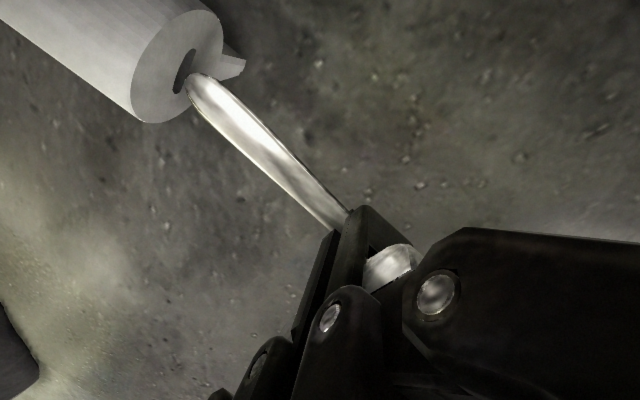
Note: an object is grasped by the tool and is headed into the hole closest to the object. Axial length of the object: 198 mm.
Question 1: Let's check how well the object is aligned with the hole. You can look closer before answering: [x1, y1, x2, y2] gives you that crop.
[140, 0, 330, 190]
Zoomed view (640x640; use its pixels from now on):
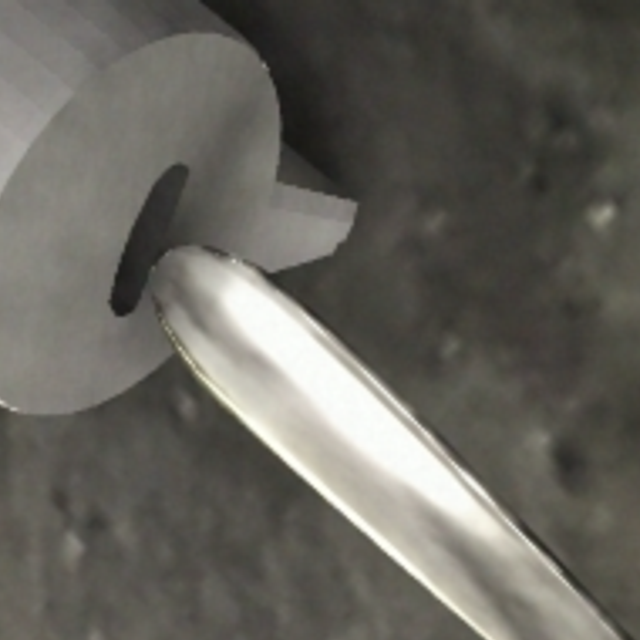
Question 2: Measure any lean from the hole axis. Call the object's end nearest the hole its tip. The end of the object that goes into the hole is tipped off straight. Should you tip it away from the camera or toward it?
toward
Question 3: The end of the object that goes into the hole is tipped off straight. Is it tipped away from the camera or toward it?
away
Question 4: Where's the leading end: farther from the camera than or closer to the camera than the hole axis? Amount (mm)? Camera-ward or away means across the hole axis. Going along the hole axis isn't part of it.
farther, 1.9 mm
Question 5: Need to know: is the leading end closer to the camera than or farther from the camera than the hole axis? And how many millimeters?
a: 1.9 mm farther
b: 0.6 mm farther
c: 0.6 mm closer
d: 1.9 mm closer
a
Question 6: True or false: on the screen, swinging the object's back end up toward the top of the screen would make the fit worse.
False
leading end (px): [161, 265]
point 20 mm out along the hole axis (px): [346, 400]
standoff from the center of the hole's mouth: 1.1 mm
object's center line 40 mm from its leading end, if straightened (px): [541, 558]
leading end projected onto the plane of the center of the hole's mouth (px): [150, 256]
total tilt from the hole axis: 6°
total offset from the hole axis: 2.0 mm
